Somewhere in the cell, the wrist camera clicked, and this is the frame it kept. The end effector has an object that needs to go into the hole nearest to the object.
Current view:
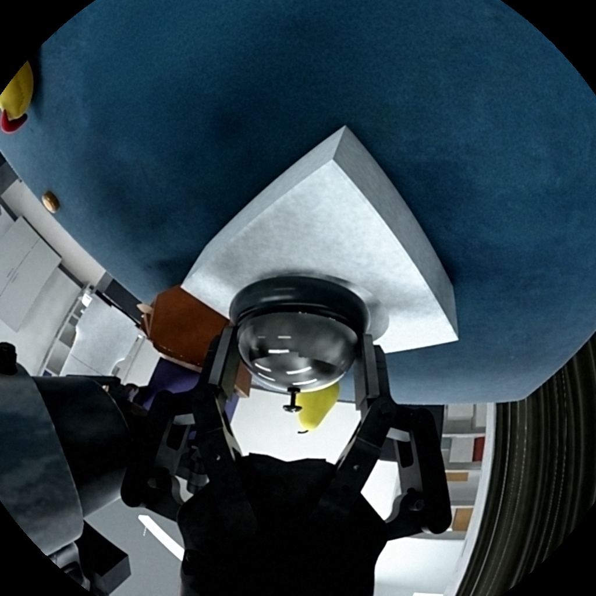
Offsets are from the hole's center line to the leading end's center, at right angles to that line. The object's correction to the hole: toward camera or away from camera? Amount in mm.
Away from camera, 4.7 mm.
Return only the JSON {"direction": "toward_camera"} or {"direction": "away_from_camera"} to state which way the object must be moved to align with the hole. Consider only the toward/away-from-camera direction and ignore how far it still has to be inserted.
{"direction": "away_from_camera"}
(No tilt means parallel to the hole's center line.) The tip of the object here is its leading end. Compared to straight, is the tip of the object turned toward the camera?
No
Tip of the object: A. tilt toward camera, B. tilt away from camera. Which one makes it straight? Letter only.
A
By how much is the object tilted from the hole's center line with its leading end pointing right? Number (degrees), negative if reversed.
-11
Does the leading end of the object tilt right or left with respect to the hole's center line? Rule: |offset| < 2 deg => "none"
Left
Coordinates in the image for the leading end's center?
(299, 320)
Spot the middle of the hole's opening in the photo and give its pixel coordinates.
(320, 317)
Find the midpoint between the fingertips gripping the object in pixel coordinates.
(297, 340)
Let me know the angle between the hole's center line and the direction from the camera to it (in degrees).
61
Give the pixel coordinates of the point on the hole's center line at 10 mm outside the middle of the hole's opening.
(317, 331)
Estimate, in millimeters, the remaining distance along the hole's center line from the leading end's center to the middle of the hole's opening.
8.0 mm
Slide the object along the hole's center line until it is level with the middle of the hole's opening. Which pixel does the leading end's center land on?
(302, 308)
